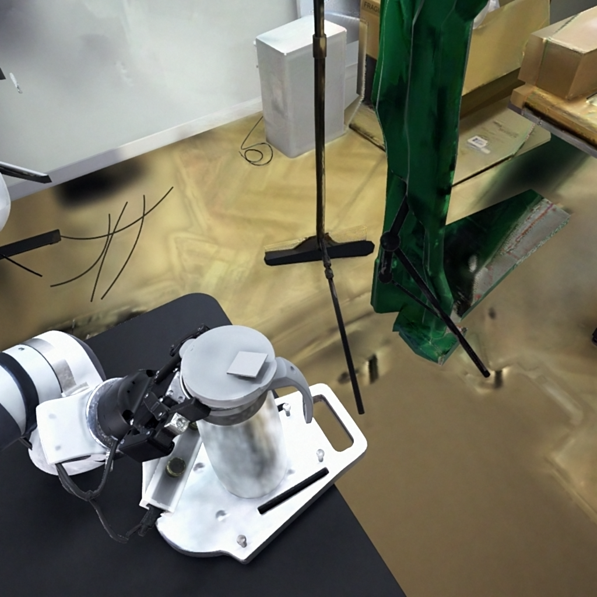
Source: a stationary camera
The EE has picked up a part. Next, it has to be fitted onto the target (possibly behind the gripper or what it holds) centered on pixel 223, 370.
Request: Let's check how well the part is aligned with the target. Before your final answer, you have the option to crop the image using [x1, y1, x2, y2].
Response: [140, 290, 320, 470]
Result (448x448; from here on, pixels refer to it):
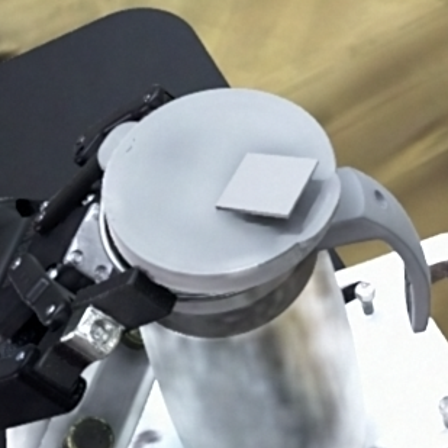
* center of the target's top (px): (207, 200)
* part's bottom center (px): (223, 195)
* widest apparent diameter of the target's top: 224 px
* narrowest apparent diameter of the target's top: 183 px
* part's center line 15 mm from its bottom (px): (218, 171)
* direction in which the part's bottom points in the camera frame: [0.02, 0.70, 0.72]
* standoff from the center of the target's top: 4.5 mm
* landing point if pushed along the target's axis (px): (225, 201)
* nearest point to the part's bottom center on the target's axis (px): (205, 194)
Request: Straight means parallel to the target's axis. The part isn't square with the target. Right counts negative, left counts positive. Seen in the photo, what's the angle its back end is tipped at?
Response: -3°
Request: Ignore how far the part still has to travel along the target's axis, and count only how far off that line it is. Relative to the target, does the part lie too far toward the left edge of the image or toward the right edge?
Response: It lies too far toward the right edge.
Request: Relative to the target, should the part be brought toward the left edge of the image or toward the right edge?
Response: It should be brought toward the left edge.
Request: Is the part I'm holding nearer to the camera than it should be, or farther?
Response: It's nearer than it should be.
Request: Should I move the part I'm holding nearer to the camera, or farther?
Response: I should move it farther.
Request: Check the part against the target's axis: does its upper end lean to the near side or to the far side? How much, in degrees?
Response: 4° to the far side
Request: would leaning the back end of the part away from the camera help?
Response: no
